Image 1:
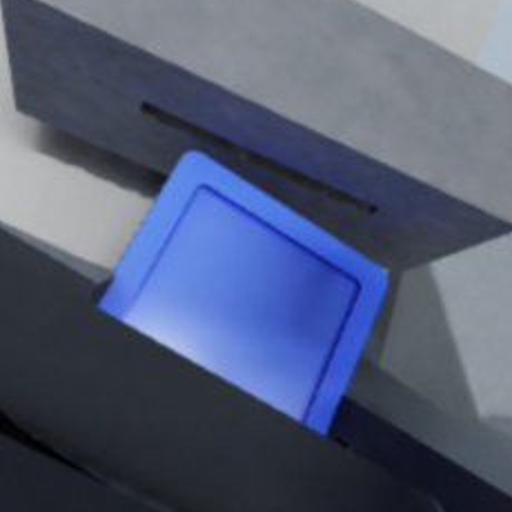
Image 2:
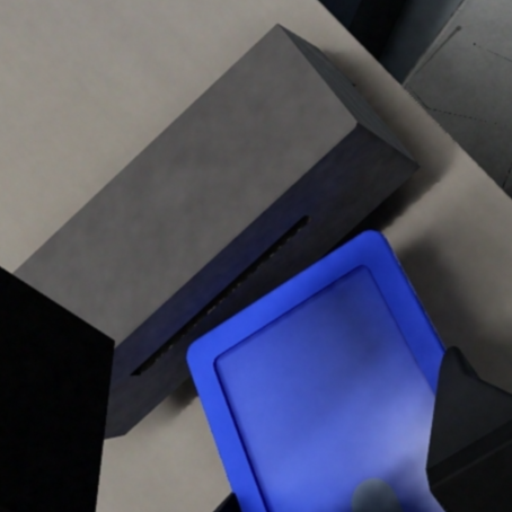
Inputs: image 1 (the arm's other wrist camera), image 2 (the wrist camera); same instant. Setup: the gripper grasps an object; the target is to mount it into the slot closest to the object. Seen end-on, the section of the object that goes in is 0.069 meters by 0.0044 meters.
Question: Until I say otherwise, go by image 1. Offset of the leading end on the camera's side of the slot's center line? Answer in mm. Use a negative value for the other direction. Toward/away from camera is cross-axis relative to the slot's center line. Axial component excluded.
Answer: -9.8
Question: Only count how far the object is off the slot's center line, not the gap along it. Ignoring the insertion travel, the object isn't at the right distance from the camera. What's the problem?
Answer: It's too far from the camera.
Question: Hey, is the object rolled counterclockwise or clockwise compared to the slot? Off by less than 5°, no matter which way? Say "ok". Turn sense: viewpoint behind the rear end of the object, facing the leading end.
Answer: ok
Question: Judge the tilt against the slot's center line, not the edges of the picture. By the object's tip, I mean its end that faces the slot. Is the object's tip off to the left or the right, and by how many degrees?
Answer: The right, 9°
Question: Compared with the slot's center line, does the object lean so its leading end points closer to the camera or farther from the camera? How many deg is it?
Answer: 0°
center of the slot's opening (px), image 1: (263, 162)
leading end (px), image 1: (291, 213)
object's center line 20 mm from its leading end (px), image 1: (262, 273)
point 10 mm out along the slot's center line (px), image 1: (253, 193)
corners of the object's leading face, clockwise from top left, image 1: (192, 145), (390, 271), (381, 274), (188, 152)
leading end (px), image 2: (279, 287)
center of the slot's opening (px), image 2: (221, 296)
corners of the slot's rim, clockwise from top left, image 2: (128, 376), (305, 214), (314, 217), (141, 374)
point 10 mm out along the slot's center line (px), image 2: (237, 326)
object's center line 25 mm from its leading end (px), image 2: (316, 371)
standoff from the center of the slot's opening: 7.4 mm
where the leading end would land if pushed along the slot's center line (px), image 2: (267, 266)
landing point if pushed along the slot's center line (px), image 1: (298, 190)
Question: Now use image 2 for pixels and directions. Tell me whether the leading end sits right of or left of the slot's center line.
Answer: right
